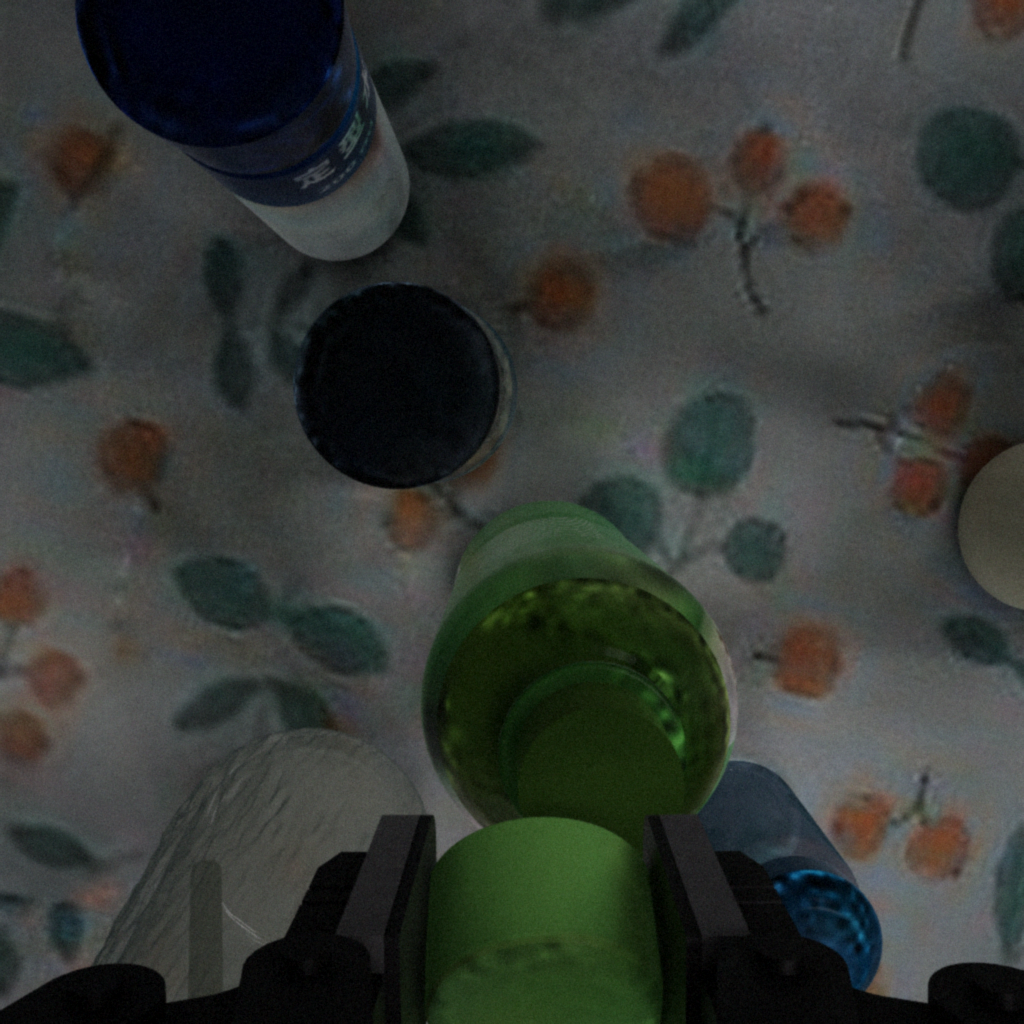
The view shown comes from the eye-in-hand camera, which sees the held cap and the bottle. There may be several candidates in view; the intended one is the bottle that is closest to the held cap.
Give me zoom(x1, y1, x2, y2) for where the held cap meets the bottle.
zoom(260, 434, 850, 1024)
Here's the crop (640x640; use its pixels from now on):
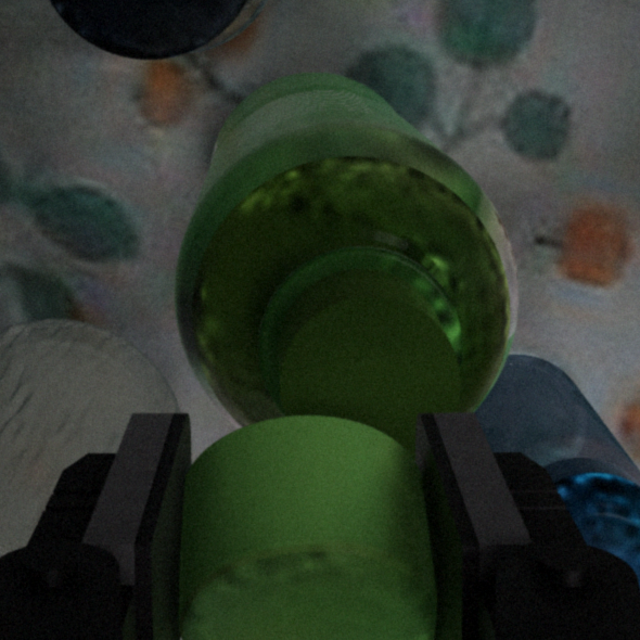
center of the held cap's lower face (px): (302, 495)
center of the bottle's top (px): (370, 385)
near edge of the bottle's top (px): (356, 296)
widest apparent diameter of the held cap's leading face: 242 px
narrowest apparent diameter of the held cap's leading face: 154 px
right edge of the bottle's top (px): (460, 370)
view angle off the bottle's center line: 19 degrees
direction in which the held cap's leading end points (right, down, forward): [-0.03, -0.56, 0.83]
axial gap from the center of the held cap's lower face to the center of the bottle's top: 29.0 mm
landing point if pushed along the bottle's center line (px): (296, 412)

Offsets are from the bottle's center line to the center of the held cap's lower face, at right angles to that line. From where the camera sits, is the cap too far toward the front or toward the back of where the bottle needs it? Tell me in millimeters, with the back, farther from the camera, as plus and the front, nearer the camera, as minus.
+2.2 mm

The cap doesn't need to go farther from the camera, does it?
No, it doesn't.

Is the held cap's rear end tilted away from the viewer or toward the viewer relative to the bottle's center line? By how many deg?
away, 29 degrees

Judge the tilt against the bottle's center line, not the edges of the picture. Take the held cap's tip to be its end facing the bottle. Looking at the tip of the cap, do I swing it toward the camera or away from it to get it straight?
Away
